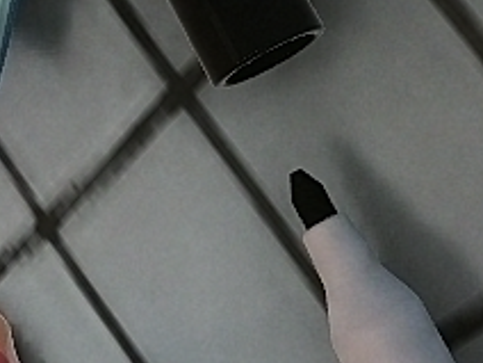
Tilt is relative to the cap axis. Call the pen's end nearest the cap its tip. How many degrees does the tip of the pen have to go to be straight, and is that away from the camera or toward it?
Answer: 8°, toward the camera

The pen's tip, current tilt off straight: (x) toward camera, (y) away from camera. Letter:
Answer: y

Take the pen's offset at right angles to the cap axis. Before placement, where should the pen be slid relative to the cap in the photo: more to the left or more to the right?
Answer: It should be slid more to the right.

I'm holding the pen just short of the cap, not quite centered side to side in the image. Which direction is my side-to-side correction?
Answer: Rightward.

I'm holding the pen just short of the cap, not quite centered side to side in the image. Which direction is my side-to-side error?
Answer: Leftward.
